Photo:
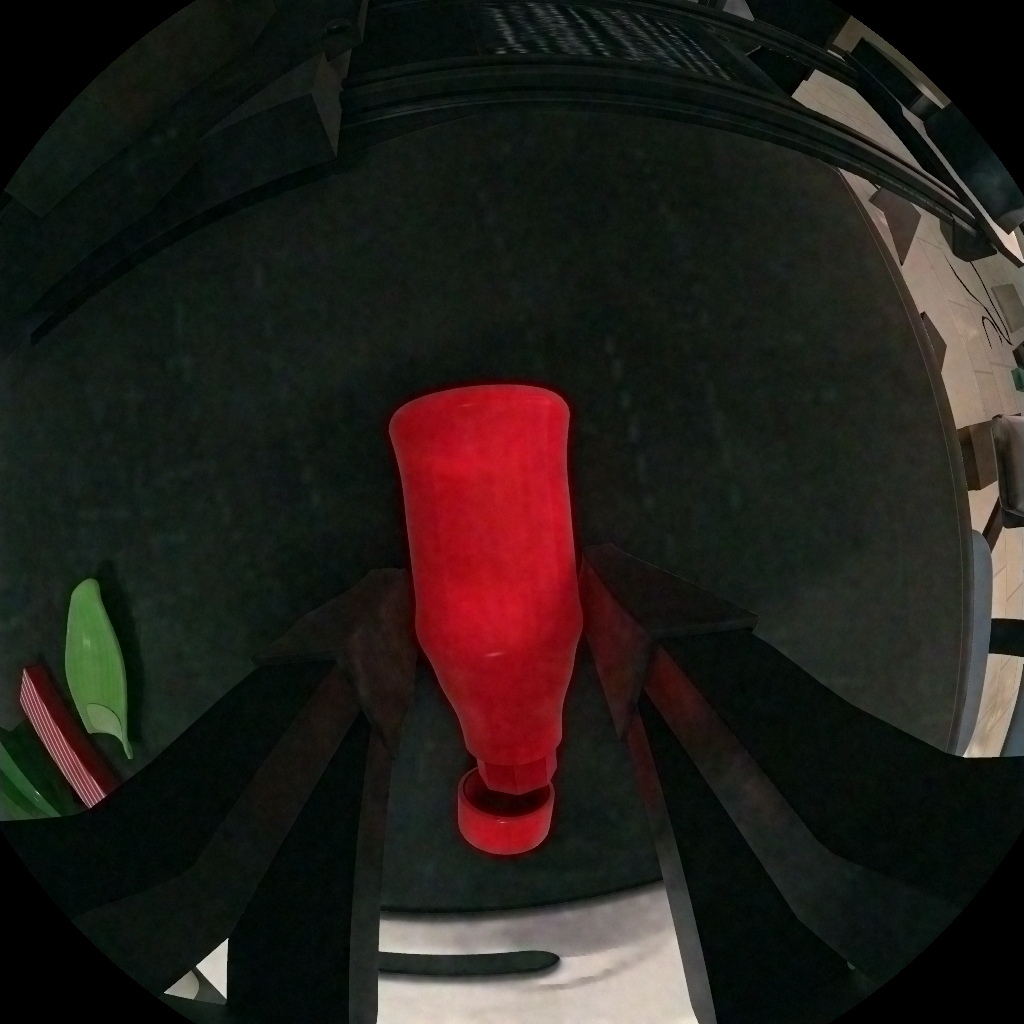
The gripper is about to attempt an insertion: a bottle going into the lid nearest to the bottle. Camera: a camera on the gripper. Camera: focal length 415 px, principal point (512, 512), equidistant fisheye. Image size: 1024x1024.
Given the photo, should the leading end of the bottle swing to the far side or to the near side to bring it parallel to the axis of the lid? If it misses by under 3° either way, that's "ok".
ok
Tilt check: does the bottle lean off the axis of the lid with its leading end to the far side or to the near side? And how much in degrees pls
far side, 1°
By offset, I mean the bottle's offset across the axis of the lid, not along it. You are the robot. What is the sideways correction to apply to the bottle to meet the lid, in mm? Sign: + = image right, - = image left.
-2.1 mm
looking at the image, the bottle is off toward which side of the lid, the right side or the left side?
the right side
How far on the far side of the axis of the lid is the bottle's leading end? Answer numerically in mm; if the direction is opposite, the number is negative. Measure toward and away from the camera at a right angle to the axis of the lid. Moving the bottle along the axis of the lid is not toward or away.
0.0
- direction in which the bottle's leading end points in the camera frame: [0.10, 0.99, 0.06]
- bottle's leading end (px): (517, 770)
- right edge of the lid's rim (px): (548, 790)
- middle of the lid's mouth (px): (506, 788)
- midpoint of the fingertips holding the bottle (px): (495, 585)
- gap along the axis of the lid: 5.2 mm
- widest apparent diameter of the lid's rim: 82 px
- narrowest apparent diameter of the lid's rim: 50 px
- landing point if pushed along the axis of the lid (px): (516, 788)
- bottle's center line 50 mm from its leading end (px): (490, 529)
